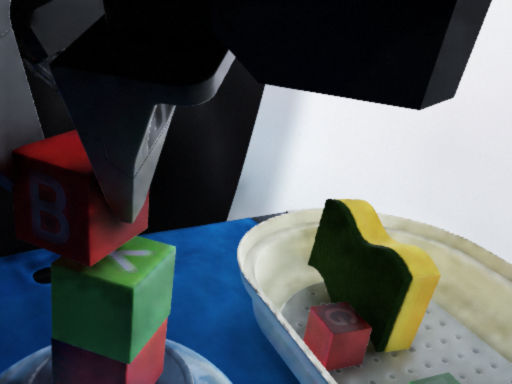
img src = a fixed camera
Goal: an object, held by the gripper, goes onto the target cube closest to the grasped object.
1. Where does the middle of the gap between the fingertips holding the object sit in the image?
[78, 204]
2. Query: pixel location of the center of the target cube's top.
[117, 253]
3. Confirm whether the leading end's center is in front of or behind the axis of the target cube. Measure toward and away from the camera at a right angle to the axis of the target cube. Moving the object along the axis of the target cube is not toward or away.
behind
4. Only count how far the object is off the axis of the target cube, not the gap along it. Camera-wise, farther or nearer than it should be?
Farther
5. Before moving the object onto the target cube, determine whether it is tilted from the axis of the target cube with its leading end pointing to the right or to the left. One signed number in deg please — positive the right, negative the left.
1
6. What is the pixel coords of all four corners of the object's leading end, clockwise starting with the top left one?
[14, 238], [81, 204], [148, 228], [89, 268]
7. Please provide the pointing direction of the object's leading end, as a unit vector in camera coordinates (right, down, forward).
[-0.13, 0.90, 0.41]
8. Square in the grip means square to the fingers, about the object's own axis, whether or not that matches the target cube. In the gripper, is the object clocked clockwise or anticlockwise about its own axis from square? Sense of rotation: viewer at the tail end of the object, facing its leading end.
clockwise
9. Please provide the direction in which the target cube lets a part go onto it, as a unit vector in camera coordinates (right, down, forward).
[-0.14, 0.92, 0.37]
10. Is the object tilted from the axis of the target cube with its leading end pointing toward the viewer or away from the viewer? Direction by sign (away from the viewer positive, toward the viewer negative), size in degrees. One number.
2
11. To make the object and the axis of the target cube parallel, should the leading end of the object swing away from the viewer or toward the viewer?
toward
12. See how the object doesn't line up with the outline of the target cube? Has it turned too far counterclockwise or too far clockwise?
clockwise
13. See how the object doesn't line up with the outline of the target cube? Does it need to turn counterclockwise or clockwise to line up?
counterclockwise
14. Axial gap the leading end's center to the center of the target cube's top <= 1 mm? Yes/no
no
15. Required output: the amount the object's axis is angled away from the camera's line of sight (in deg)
60°
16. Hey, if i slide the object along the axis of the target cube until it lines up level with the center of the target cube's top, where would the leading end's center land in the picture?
[84, 245]
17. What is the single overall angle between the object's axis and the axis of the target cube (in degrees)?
2°
